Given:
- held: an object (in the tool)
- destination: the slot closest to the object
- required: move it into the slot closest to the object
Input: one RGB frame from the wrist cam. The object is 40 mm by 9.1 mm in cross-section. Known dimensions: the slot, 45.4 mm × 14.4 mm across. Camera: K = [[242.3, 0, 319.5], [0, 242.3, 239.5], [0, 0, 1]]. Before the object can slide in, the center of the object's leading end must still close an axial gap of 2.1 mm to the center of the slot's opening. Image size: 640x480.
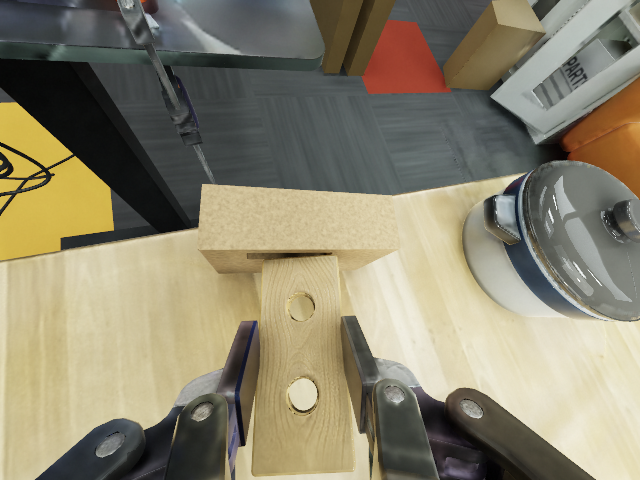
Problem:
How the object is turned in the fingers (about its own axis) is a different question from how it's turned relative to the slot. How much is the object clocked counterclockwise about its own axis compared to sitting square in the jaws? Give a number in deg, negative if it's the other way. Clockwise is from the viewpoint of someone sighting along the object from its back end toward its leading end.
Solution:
6.3
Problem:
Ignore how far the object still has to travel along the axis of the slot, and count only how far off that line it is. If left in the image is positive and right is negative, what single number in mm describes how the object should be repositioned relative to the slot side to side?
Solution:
+5.6 mm
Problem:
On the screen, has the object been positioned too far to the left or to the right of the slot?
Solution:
It has been positioned too far to the right.
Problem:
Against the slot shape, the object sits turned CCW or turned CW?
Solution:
CCW
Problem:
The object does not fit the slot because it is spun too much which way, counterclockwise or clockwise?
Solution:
counterclockwise
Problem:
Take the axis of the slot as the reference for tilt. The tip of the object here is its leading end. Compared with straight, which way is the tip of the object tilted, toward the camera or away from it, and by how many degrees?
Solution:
Away from the camera, 8.7°
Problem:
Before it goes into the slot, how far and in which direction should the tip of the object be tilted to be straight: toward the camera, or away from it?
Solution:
8.7° toward the camera
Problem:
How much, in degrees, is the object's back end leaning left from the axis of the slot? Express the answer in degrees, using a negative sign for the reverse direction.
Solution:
1.6
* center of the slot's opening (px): (290, 255)
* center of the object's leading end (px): (300, 259)
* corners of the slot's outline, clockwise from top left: (246, 252), (333, 252), (326, 258), (247, 259)
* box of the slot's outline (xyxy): [246, 252, 333, 259]
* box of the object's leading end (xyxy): [262, 253, 337, 264]
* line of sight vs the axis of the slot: 76.5°
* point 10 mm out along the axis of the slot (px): (290, 274)
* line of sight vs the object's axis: 68.7°
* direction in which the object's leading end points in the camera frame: [-0.05, -0.90, 0.43]
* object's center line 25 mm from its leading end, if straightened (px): (302, 306)
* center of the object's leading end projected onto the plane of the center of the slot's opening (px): (300, 255)
